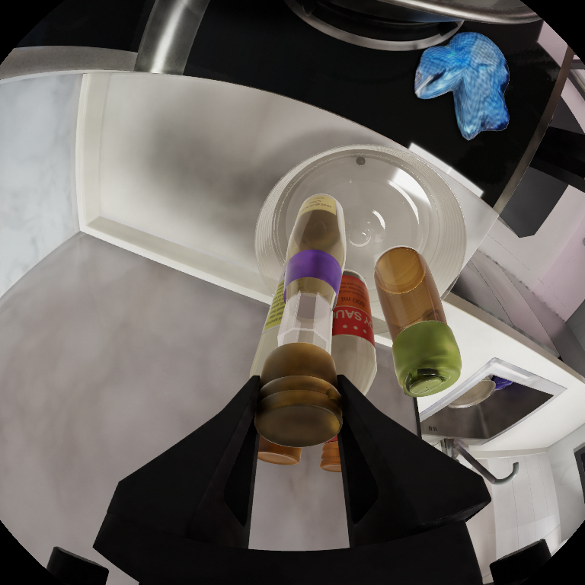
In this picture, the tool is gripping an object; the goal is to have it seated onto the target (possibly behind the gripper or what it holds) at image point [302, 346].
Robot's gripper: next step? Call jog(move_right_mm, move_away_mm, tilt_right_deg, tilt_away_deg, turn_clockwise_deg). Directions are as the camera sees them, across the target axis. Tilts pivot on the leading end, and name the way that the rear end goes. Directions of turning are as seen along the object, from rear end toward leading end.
jog(0.2, 3.2, -6, 11, 0)
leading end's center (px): (298, 369)
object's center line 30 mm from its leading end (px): (298, 422)
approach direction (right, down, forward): [0.14, -0.61, 0.78]
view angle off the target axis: 50 deg
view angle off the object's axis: 44 deg
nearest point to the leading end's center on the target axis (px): (298, 373)
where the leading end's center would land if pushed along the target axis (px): (303, 342)
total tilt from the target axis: 13 deg
